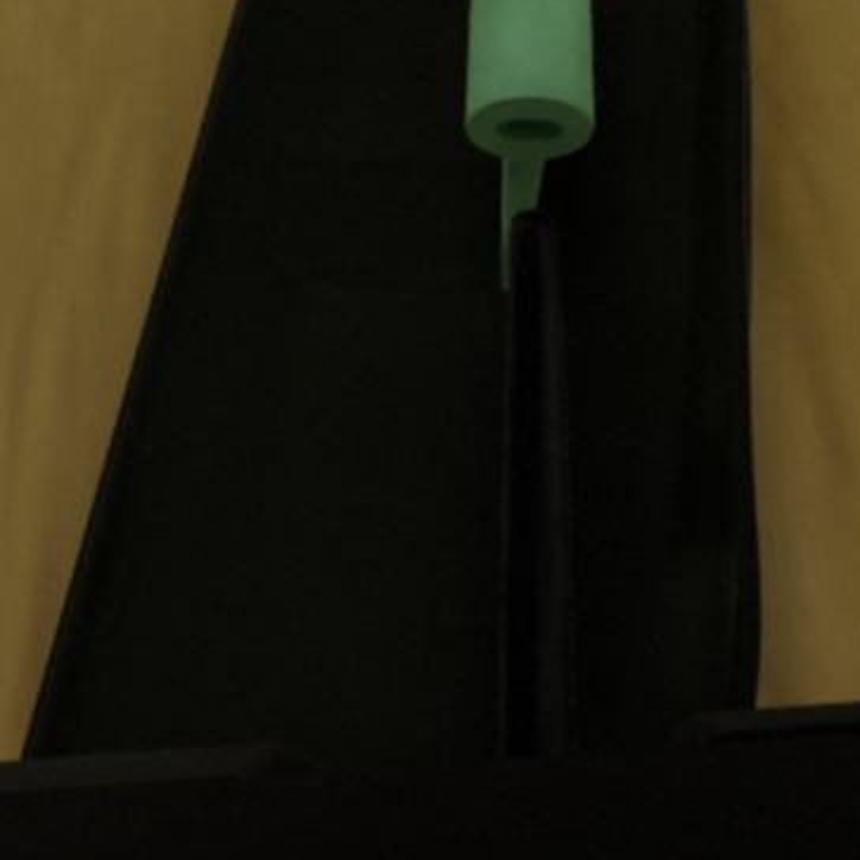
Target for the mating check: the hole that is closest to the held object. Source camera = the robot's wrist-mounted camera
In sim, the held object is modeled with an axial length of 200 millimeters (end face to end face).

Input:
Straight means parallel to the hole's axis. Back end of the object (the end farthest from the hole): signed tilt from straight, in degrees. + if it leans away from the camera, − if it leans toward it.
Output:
15°
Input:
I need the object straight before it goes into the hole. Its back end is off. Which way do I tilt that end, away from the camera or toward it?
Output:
Toward the camera.
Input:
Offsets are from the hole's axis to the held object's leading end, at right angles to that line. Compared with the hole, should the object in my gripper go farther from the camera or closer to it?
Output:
It should go closer to the camera.
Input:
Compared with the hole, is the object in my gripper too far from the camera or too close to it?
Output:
It's too far from the camera.
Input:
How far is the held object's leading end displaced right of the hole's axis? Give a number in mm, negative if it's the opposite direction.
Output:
0
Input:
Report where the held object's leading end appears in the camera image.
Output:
[532, 210]
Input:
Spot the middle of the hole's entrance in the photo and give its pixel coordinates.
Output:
[529, 130]
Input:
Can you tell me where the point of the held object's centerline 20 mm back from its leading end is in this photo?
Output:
[532, 415]
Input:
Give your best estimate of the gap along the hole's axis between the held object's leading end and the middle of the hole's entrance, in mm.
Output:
8
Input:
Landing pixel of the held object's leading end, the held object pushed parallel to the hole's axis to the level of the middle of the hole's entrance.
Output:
[532, 137]
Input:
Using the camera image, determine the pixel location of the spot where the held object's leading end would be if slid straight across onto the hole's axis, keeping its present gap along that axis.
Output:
[529, 203]
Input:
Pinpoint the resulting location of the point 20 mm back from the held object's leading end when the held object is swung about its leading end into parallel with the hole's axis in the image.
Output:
[531, 407]
